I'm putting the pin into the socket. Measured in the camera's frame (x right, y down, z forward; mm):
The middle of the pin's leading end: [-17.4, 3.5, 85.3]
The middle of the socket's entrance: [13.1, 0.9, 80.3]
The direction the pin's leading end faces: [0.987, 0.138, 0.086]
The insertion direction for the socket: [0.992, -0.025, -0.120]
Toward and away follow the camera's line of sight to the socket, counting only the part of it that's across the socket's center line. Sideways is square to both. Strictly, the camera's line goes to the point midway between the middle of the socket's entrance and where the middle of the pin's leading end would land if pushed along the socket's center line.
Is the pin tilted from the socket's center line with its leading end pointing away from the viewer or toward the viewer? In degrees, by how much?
12.2 degrees away
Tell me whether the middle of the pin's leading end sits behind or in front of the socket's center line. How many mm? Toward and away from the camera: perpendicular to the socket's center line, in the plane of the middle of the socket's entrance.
1 mm behind
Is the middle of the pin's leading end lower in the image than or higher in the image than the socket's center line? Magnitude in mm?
2 mm lower
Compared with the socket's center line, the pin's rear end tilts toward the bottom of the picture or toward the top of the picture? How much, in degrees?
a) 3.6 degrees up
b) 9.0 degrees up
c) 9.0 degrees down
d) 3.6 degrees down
b
